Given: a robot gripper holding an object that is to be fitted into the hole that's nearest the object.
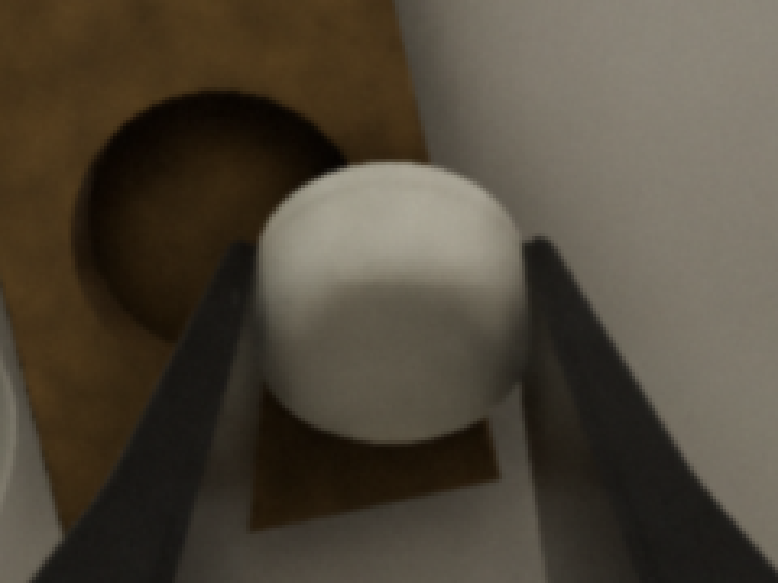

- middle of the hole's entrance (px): (219, 238)
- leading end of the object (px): (389, 266)
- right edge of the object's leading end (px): (520, 282)
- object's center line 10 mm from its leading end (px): (391, 339)
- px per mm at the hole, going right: 8.7
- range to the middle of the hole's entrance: 13.6 cm
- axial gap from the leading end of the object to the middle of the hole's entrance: 8.7 mm
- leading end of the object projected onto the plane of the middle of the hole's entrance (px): (387, 242)

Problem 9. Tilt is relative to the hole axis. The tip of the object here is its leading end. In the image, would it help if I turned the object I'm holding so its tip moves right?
Yes

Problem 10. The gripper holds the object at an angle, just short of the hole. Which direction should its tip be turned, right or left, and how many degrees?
Right, 5 degrees

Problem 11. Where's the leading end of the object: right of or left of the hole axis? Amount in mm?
right, 19.0 mm

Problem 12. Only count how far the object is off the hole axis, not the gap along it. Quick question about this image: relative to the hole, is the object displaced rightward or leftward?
It's displaced rightward.

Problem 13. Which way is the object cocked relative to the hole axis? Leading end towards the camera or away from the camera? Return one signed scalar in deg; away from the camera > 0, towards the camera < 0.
-26

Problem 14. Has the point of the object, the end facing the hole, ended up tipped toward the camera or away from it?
Toward the camera
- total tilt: 26 deg
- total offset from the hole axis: 19.2 mm
